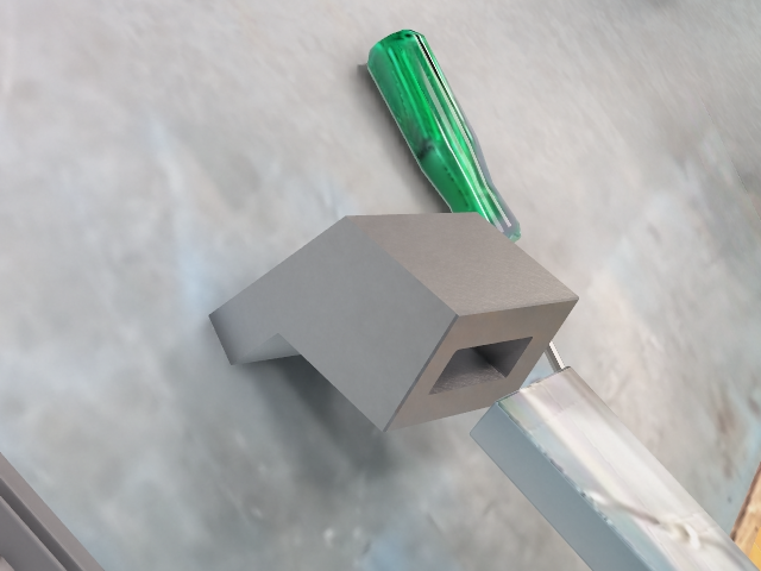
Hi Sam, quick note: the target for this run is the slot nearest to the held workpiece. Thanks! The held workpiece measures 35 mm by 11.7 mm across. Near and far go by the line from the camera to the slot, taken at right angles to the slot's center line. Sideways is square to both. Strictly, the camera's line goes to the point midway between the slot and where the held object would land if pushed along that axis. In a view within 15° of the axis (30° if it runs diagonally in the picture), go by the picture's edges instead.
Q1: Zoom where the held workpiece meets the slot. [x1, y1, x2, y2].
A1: [300, 171, 700, 571]
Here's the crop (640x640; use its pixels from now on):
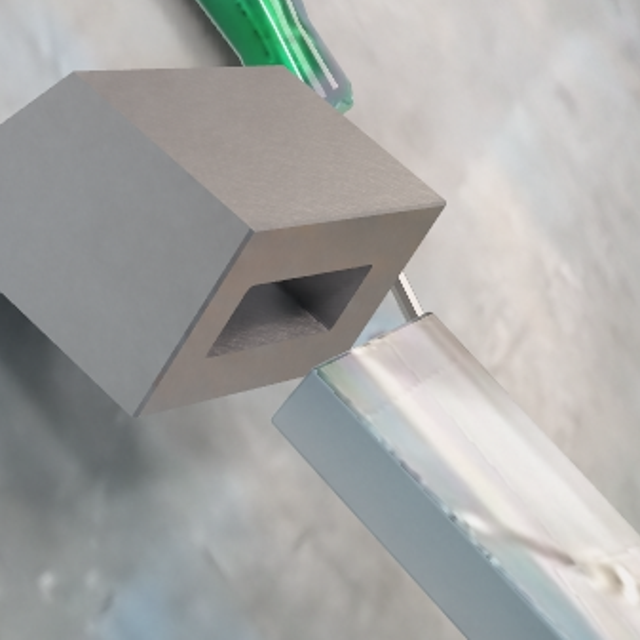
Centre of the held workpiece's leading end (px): (349, 359)
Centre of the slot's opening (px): (292, 309)
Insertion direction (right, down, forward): [-0.68, -0.61, 0.42]
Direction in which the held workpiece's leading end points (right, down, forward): [-0.63, -0.70, 0.32]
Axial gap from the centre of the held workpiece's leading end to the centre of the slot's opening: 14.8 mm
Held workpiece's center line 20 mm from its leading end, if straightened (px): (452, 452)
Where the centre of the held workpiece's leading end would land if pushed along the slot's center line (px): (276, 294)
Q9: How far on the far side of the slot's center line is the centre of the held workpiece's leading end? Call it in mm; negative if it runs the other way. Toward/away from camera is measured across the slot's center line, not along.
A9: -9.2
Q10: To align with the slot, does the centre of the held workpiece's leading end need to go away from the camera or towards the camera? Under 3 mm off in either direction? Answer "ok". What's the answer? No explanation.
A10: Away
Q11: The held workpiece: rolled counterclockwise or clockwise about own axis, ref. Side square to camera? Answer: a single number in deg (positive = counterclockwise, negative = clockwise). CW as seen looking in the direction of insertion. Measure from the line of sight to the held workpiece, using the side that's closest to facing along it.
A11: 31
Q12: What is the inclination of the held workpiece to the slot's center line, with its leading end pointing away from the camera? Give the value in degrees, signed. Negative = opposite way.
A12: -6
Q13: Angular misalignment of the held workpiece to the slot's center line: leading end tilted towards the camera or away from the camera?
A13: Towards
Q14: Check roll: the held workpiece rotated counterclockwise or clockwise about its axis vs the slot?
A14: Counterclockwise
